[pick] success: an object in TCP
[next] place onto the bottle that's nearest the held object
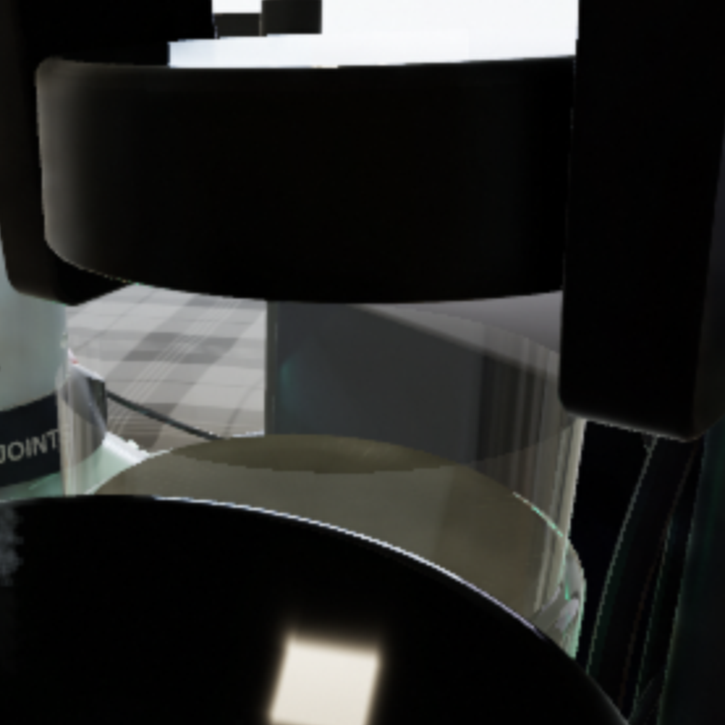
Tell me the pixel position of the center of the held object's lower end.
[353, 224]

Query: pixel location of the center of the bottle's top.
[306, 516]

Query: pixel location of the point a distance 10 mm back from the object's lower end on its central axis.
[359, 80]

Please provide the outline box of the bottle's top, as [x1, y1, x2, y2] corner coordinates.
[78, 433, 546, 639]

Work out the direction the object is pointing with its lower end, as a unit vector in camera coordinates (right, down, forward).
[0.04, 0.92, 0.40]

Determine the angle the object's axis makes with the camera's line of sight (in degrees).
79°

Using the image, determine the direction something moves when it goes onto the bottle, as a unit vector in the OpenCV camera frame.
[0.03, 0.92, 0.39]

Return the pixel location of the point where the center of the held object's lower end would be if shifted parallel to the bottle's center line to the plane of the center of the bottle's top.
[340, 518]

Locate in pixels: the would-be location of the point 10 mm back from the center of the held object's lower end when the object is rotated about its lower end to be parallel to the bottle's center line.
[359, 80]
